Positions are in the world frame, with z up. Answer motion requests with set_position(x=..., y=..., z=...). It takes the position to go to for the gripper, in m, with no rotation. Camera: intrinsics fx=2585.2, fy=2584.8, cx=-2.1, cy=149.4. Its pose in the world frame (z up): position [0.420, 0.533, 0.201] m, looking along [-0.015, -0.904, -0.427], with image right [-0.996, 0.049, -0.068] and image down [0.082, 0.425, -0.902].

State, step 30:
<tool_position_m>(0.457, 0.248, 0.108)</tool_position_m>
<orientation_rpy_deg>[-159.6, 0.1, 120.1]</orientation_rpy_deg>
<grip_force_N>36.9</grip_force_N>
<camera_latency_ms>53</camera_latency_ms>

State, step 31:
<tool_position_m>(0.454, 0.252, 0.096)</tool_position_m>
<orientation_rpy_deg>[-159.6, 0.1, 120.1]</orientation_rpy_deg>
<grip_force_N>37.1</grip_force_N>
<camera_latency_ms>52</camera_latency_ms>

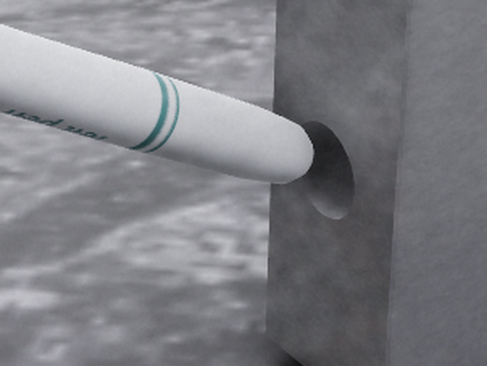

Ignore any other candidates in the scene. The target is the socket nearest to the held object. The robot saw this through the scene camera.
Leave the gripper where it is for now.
set_position(x=0.454, y=0.252, z=0.096)
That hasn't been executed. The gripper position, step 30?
(0.457, 0.248, 0.108)
